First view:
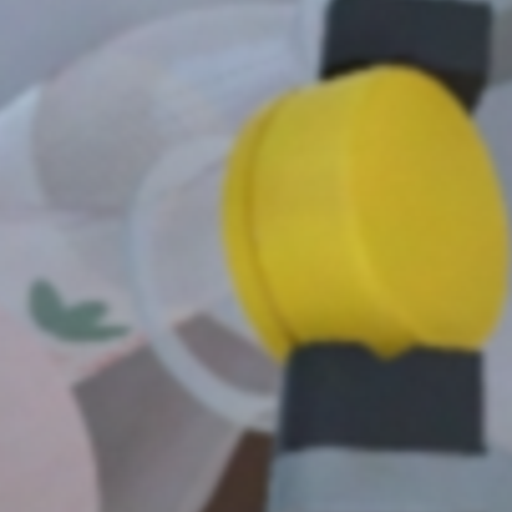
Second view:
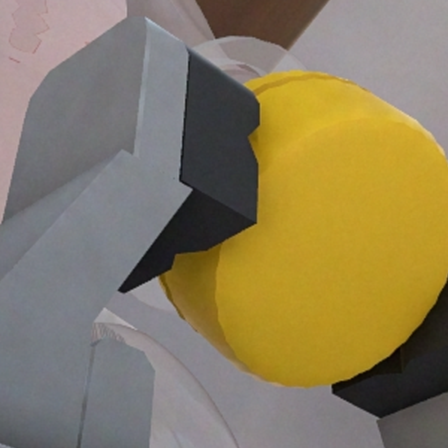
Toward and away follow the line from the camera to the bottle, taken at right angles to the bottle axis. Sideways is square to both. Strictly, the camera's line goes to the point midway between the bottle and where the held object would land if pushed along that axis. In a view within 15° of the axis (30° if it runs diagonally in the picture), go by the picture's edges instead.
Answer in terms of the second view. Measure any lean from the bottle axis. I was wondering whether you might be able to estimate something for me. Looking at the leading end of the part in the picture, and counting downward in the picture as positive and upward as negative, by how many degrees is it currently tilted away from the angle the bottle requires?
-7.1°
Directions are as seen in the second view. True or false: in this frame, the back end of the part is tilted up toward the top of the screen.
False
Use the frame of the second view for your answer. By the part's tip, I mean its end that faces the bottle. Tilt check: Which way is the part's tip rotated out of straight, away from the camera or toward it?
The tip is rotated 10.1° away from the camera.
